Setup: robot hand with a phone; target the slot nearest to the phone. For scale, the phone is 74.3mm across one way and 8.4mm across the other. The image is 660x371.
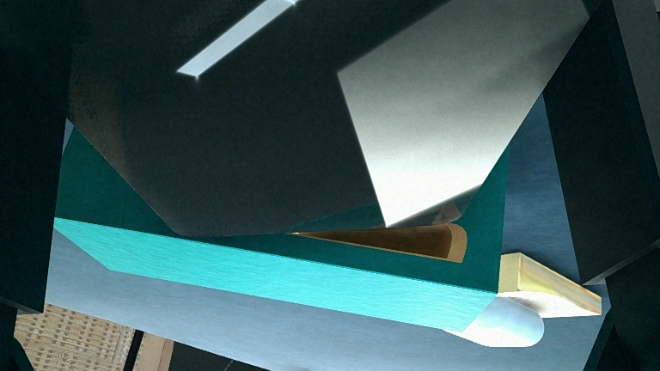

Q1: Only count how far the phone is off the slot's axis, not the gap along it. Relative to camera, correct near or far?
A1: Far

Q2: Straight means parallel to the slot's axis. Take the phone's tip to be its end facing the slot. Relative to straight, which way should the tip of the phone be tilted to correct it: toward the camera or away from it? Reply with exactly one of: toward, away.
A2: toward

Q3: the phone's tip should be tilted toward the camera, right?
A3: yes

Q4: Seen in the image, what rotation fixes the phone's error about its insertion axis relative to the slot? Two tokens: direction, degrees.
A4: clockwise 13

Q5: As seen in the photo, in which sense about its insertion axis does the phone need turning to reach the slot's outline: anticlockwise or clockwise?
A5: clockwise
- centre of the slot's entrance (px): (315, 219)
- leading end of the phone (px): (317, 217)
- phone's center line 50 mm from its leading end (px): (309, 140)
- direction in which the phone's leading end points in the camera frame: [0.01, 0.34, 0.94]
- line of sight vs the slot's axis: 21 degrees
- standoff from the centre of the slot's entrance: 8.5 mm
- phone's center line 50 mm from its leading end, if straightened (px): (304, 125)
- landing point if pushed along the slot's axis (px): (319, 228)
